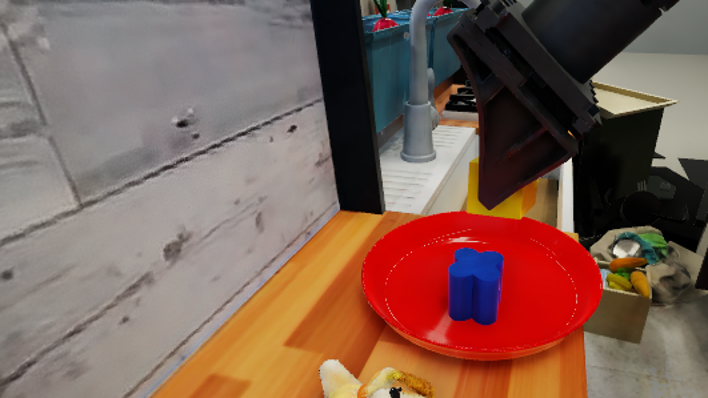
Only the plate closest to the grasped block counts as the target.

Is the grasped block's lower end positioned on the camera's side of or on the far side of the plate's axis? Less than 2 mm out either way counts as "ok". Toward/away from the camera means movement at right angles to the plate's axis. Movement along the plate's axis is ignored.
Far side
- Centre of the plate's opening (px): (480, 263)
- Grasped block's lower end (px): (501, 208)
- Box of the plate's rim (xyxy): [364, 211, 599, 348]
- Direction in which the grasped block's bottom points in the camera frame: [-0.02, 0.88, 0.48]
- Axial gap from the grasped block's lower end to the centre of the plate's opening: 44.3 mm
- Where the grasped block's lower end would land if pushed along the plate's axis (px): (498, 258)
